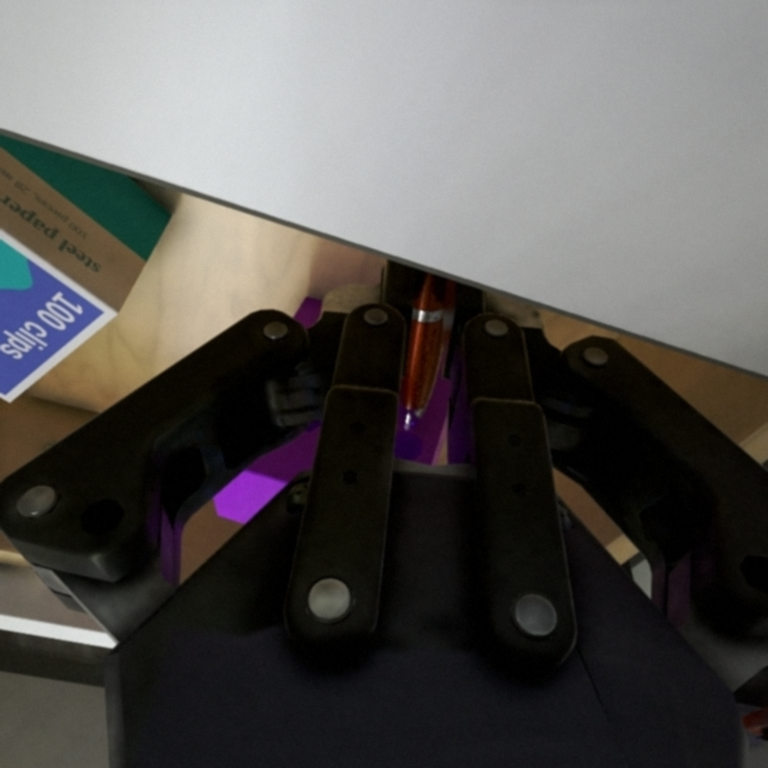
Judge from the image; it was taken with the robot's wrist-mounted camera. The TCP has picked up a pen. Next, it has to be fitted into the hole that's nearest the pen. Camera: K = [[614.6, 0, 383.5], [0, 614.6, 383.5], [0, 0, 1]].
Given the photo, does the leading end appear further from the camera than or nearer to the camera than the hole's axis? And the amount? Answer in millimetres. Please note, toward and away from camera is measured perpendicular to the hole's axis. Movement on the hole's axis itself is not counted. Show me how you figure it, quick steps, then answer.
Leading end at [409, 427], hole at [404, 445]
Gap along the axis ≈ 4.5 mm
Pushed straight in, it lands at [407, 435]
Its miss has a component of 10.7 px further from the camera
Scale that way ≈ 2.33 px/mm
Offset = 10.7 / 2.33 = 4.6 mm
=> 4.6 mm further

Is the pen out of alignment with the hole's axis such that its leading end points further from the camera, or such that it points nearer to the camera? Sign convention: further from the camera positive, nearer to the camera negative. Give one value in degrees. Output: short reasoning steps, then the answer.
If it were straight, the pen would be seen about 39° from end-on
It's seen about 38° from end-on
Its tail end leans 39 - 38 = 1° nearer to the camera, so its leading end points further from the camera
=> 1
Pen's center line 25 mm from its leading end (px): [416, 377]
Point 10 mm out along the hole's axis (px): [407, 427]
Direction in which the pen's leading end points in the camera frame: [-0.06, 0.67, 0.74]
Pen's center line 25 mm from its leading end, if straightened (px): [416, 376]
